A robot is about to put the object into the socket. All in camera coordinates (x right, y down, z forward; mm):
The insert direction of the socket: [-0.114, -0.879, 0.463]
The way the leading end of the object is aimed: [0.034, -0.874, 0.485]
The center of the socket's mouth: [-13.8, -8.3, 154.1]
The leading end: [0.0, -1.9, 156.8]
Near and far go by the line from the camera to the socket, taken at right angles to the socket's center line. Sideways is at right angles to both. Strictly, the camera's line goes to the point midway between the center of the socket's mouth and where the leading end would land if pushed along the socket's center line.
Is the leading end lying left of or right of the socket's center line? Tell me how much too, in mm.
13.2 mm right
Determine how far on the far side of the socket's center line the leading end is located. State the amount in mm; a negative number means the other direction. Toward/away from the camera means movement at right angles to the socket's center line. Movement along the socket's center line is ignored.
5.6
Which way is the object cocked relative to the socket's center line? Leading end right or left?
right
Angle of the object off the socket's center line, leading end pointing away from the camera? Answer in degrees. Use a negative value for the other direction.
1
